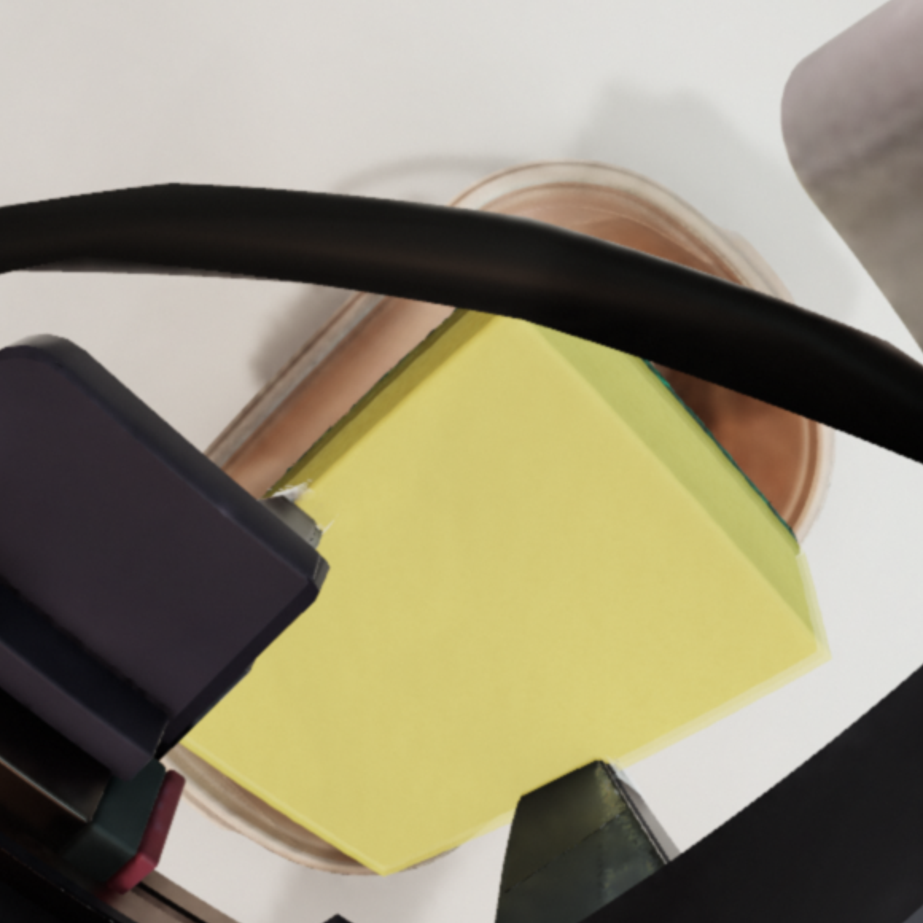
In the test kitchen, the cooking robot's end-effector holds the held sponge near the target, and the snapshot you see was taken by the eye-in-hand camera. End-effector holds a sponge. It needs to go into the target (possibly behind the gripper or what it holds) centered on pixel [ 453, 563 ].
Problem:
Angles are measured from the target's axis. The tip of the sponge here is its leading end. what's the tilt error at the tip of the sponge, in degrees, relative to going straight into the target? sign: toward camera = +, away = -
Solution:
+19°
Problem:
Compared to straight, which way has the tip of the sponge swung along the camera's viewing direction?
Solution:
Toward the camera
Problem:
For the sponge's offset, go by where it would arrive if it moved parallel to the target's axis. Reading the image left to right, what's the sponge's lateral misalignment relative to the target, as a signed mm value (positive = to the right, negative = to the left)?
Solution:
+0.6 mm
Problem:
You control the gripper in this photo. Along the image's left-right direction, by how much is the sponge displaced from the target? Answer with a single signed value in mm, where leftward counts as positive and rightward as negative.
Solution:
-0.6 mm
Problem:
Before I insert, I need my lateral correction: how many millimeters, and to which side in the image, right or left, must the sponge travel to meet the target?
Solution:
0.6 mm, left
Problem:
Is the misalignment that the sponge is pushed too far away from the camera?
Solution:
No
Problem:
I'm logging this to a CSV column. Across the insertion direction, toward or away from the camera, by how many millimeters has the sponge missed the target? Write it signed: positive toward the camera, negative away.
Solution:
10.6
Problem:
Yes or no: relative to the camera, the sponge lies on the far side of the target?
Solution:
No
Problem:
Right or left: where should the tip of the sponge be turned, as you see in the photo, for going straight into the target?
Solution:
left
